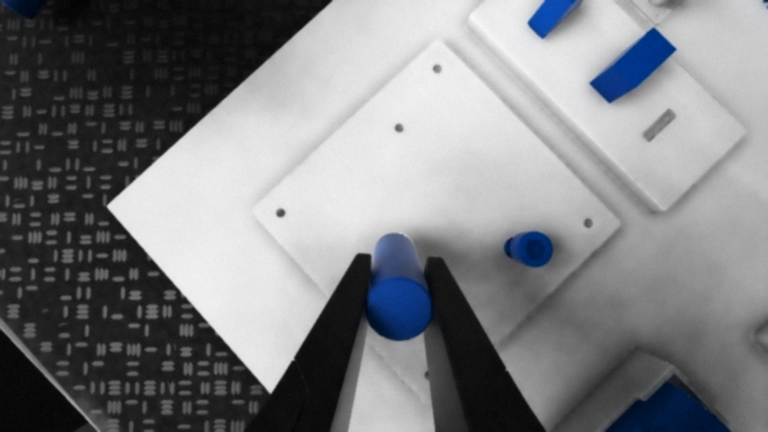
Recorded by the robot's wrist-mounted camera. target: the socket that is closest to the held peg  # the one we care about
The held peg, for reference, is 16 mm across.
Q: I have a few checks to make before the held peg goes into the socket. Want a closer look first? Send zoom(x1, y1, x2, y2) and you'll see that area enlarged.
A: zoom(330, 230, 470, 370)
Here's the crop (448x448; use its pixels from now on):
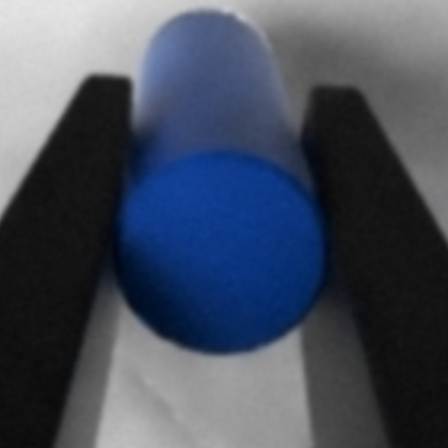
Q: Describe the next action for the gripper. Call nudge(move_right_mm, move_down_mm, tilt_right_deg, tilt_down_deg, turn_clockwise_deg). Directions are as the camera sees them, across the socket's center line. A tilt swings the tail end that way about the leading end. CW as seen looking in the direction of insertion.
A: nudge(0.3, 0.5, 0, -12, 0)
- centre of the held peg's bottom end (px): (208, 76)
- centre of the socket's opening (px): (209, 74)
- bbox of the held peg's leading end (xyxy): [140, 10, 276, 141]
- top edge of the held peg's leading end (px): (208, 10)
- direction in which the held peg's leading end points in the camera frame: [0.01, -0.16, 0.99]
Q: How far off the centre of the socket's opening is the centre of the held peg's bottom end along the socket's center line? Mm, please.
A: Can't tell exactly when looking along the axis: about 0 to 16 mm. A side view would settle it.
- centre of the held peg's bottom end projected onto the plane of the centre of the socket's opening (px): (207, 71)
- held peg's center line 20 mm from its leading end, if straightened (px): (211, 88)
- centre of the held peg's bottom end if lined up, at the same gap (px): (210, 80)
